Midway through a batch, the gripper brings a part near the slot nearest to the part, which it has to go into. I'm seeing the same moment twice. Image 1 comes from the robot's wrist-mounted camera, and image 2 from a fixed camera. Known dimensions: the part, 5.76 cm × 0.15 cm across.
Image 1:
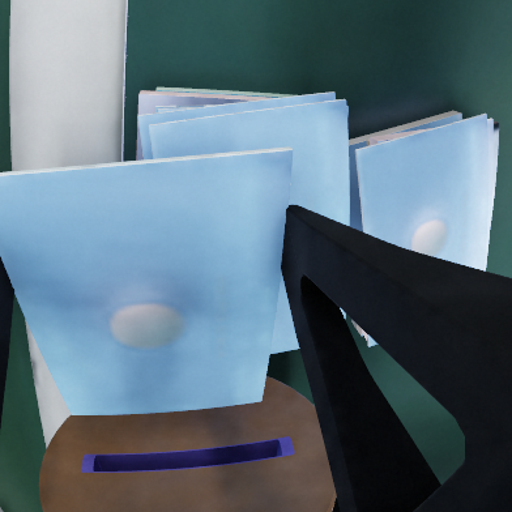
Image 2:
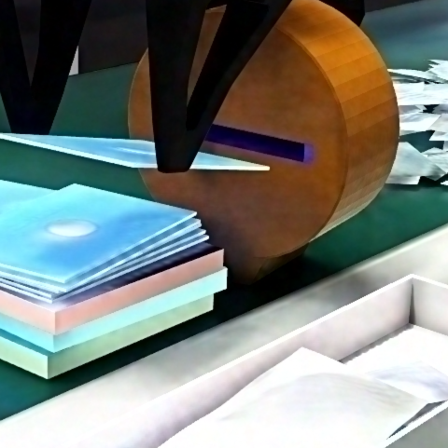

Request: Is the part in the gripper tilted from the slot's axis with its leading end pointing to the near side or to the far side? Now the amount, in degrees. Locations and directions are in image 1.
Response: far side, 15 degrees
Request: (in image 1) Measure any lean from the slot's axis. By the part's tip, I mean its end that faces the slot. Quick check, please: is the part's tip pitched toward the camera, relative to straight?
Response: No
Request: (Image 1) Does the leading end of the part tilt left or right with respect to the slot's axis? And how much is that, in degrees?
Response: left, 1 degree
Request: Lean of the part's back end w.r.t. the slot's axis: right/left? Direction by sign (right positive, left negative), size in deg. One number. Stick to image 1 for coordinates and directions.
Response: +1
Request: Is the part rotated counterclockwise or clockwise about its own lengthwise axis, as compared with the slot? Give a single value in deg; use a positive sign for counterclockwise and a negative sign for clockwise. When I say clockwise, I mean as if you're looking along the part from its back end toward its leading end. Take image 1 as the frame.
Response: +1
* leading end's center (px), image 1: (166, 410)
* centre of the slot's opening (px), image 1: (186, 459)
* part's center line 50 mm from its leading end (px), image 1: (148, 305)
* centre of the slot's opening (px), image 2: (234, 137)
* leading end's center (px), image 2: (205, 155)
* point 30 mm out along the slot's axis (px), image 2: (192, 155)
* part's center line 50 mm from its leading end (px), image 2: (126, 152)
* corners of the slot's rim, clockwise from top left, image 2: (166, 114), (304, 143), (303, 162), (166, 131)
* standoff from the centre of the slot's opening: 27.2 mm
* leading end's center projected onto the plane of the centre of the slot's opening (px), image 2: (242, 139)
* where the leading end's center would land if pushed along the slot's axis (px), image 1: (175, 460)
